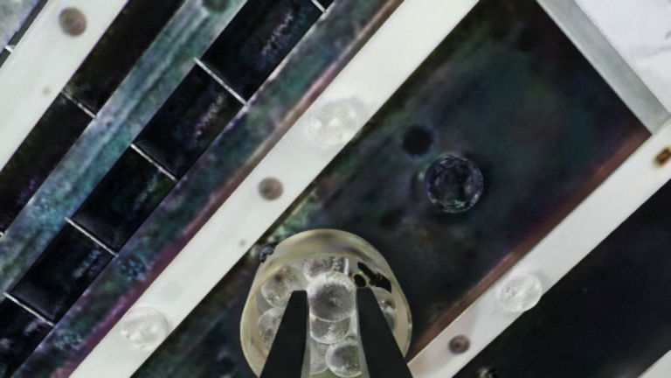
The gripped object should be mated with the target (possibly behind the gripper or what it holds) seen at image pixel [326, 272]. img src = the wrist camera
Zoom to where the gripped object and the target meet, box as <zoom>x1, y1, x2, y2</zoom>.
<zoom>280, 220, 400, 340</zoom>
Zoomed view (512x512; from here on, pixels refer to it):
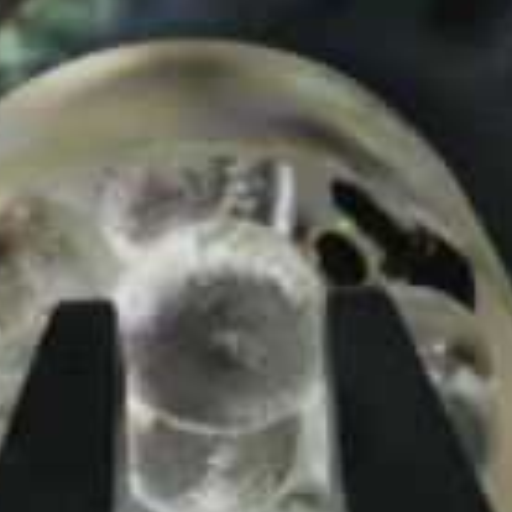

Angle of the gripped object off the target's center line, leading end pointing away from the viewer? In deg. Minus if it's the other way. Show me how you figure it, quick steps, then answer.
If it were straight, the gripped object would be seen about 30° from end-on
It's seen about 29° from end-on
Its tail end leans 30 - 29 = 1° toward the viewer, so its leading end points away from the viewer
So: 1

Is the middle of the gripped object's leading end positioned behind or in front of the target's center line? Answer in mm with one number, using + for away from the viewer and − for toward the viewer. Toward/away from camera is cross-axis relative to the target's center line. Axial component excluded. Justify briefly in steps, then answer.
Leading end at (222, 320), target at (199, 225)
Gap along the axis ≈ 17.9 mm
Pushed straight on, it lands at (211, 202)
Its miss has a component of 21.7 px toward the viewer
Scale that way ≈ 11.79 px/mm
Offset = 21.7 / 11.79 = 1.8 mm
So: -1.8

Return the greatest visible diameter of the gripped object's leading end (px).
232

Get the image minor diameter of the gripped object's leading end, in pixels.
206

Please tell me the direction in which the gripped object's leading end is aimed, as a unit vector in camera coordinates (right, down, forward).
[-0.04, -0.28, 0.96]

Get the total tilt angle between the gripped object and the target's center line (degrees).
1
